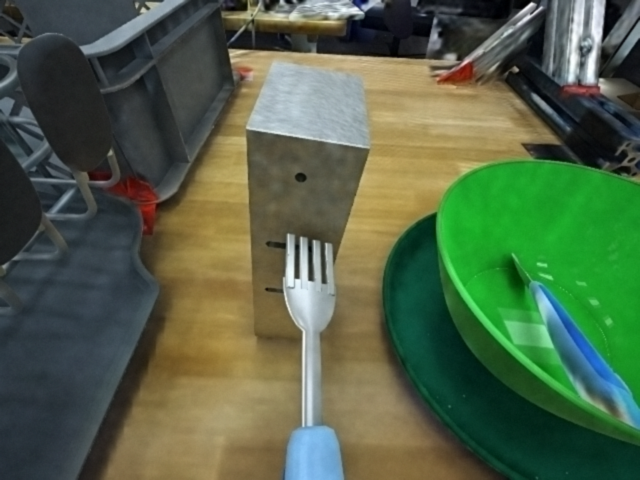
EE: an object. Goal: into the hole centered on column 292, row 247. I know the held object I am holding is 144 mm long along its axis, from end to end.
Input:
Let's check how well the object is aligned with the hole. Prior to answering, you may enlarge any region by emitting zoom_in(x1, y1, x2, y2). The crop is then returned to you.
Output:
zoom_in(140, 150, 430, 440)
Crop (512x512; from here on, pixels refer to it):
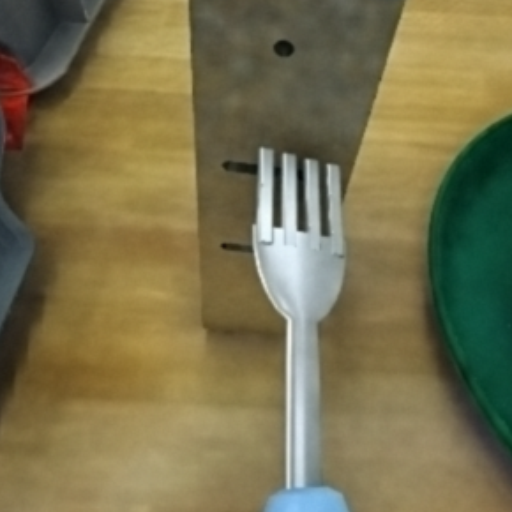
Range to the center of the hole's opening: 11.5 cm
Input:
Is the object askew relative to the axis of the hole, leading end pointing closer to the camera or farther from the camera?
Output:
Closer
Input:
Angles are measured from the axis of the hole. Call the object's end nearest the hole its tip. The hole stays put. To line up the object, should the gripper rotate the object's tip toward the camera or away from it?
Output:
Rotate the tip 10° away from the camera.
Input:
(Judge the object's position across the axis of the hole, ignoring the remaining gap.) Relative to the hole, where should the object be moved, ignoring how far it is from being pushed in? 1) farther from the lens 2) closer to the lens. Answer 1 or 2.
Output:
1
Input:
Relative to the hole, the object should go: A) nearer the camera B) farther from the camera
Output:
B
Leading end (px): [300, 156]
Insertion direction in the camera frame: [0.05, -0.75, 0.66]
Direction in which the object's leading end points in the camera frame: [-0.03, -0.86, 0.52]
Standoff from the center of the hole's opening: 3.9 mm
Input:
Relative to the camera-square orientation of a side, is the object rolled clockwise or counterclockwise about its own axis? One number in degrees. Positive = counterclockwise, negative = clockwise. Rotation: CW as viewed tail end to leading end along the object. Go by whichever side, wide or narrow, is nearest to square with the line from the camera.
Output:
-26
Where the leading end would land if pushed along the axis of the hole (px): [301, 142]
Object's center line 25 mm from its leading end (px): [301, 279]
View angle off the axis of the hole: 51°
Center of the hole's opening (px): [268, 171]
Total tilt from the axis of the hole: 11°
